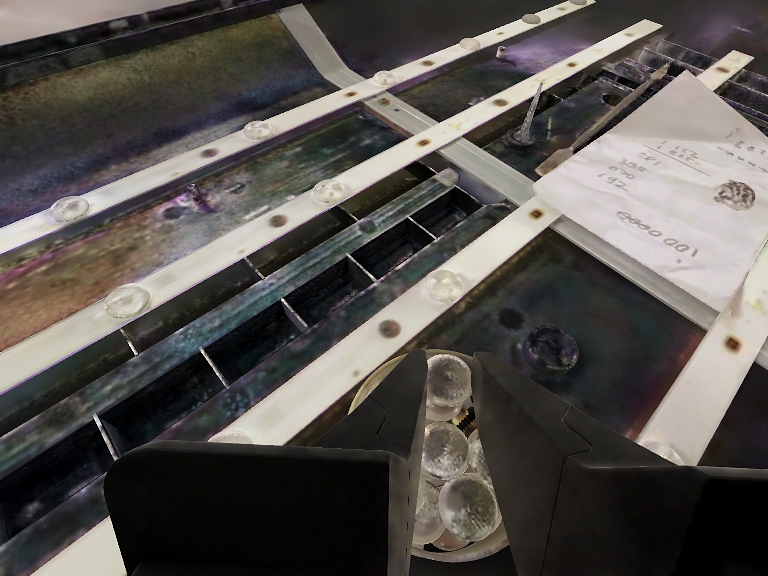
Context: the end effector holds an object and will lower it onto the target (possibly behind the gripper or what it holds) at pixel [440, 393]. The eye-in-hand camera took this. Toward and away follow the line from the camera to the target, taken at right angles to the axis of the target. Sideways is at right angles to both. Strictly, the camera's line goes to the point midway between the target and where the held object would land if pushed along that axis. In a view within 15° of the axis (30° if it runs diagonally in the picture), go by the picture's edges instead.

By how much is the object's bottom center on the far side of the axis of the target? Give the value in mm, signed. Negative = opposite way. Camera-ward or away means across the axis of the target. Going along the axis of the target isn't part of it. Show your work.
Bottom at (445,380), target at (440,393)
Gap along the axis ≈ 10.3 mm
Pushed straight on, it lands at (440,393)
Its miss has a component of 0.2 px away from the camera
Scale that way ≈ 2.96 px/mm
Offset = 0.2 / 2.96 = 0.1 mm
Final answer: 0.1
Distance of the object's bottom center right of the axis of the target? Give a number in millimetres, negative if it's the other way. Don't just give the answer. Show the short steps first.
Bottom at (445,380), target at (440,393)
Gap along the axis ≈ 10.3 mm
Pushed straight on, it lands at (440,393)
Its miss has a component of 0.1 px right
Scale that way ≈ 3.25 px/mm
Offset = 0.1 / 3.25 = 0.0 mm
Final answer: 0.0
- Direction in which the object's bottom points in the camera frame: [0.01, 0.50, 0.86]
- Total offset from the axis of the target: 0.1 mm
